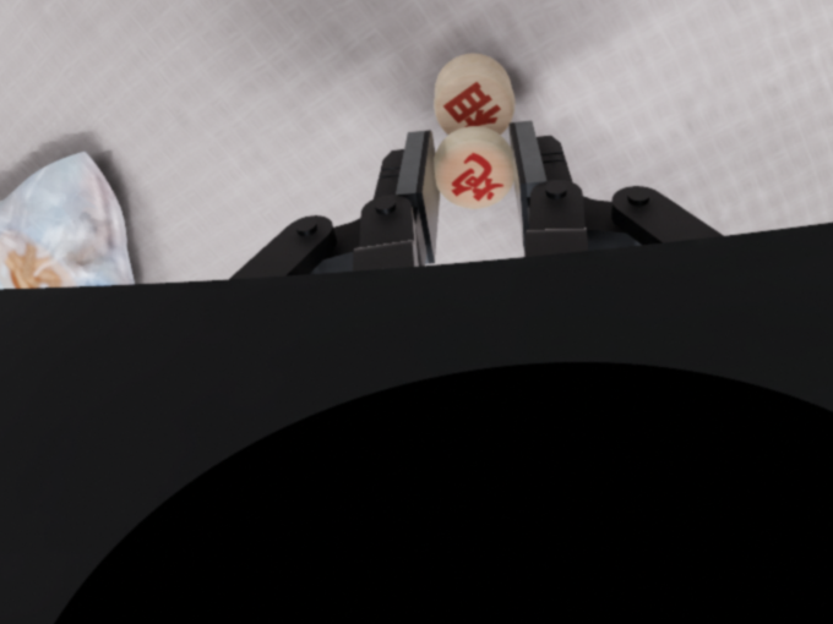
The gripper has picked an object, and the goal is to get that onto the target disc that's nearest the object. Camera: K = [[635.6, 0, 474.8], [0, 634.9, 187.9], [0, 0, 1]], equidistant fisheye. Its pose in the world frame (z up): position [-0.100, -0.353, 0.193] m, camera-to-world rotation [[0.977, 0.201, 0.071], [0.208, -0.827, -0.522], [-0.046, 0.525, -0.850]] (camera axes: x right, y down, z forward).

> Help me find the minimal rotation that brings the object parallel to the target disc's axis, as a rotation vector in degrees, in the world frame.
[0, -3, 0]
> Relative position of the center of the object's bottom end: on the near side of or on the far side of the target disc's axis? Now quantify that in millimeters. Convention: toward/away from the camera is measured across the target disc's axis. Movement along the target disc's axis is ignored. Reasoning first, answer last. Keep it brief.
Leading end at [474, 159], target disc at [473, 111]
Gap along the axis ≈ 3.2 mm
Pushed straight on, it lands at [474, 154]
Its miss has a component of 42.3 px to the far side
Scale that way ≈ 2.95 px/mm
Offset = 42.3 / 2.95 = 14.3 mm
Final answer: Far side, 14.3 mm
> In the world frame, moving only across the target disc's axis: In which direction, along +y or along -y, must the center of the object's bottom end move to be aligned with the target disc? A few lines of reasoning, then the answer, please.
Move right ≈ -1.6 mm, along [0.99, 0.12, 0.00]
Move to the far side ≈ -14.3 mm, along [0.12, -0.99, 0.00]
y: -1.6 × 0.12 + -14.3 × -0.99 = 14.0 mm
Final answer: +y
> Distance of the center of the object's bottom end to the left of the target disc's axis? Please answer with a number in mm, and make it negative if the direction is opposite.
-1.6
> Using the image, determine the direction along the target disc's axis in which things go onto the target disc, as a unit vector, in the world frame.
[0.00, 0.00, -1.00]
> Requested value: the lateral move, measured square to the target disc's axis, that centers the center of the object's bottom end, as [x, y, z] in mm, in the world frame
[-3.3, 14.0, 0.0]
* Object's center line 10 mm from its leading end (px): [474, 176]
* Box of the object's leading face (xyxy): [435, 124, 512, 191]
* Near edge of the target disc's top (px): [477, 75]
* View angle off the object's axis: 29 deg
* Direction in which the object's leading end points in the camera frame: [-0.02, -0.53, 0.85]
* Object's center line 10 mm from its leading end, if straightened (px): [472, 175]
